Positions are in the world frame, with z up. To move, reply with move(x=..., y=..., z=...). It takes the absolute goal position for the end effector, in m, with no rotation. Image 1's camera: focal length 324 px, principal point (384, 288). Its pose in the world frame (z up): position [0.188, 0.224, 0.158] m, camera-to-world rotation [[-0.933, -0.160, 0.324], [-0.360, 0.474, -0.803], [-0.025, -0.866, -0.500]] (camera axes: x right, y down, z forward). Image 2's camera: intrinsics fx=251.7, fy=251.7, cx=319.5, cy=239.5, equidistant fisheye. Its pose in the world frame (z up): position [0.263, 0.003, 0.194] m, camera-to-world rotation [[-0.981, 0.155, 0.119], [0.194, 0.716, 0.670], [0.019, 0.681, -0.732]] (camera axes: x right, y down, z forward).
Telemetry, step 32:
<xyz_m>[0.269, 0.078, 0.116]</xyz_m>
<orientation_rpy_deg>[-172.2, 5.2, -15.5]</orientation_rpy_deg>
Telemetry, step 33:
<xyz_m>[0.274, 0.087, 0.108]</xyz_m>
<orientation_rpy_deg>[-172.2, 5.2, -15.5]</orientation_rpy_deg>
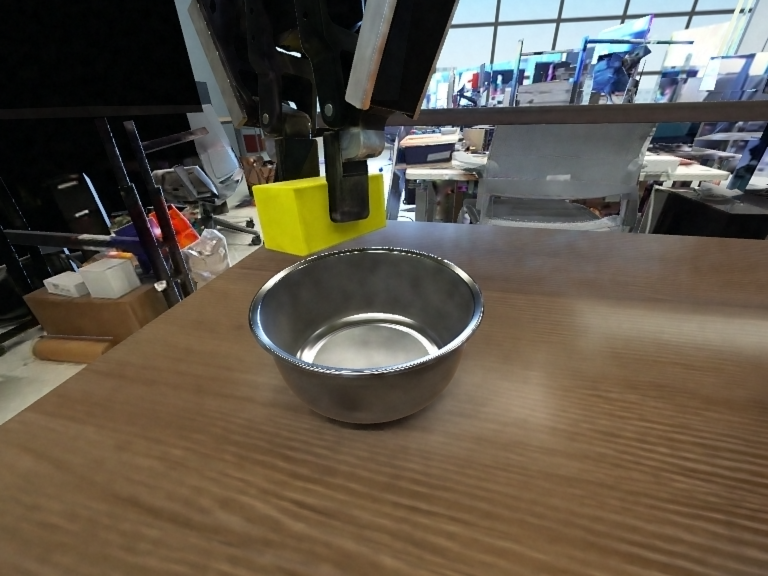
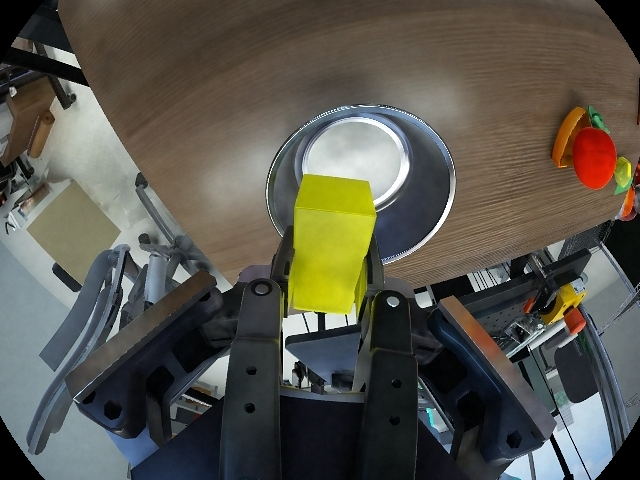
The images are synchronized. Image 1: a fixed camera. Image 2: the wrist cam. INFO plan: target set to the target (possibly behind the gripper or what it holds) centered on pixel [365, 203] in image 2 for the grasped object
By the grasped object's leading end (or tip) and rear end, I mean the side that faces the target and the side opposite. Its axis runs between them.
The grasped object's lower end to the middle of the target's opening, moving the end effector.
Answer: move(x=0.252, y=0.093, z=0.083)

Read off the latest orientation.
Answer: [-172.2, 5.2, -15.5]
